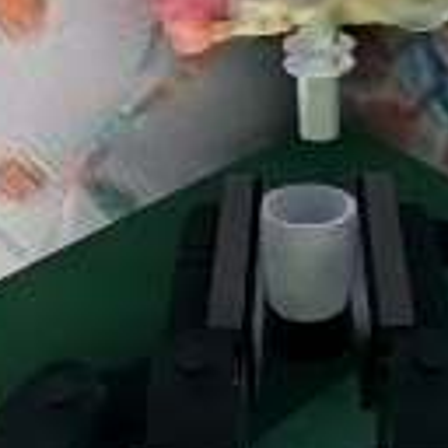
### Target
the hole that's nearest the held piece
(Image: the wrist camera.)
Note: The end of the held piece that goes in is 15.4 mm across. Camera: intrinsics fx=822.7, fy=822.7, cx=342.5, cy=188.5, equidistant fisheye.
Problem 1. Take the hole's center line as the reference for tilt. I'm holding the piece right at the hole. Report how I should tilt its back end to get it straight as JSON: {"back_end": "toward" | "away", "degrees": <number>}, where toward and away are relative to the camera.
{"back_end": "toward", "degrees": 8}

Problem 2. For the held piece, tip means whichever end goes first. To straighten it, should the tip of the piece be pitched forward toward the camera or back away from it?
The tip should be pitched back away from the camera.

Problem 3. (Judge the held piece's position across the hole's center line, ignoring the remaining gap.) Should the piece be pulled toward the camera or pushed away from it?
pushed
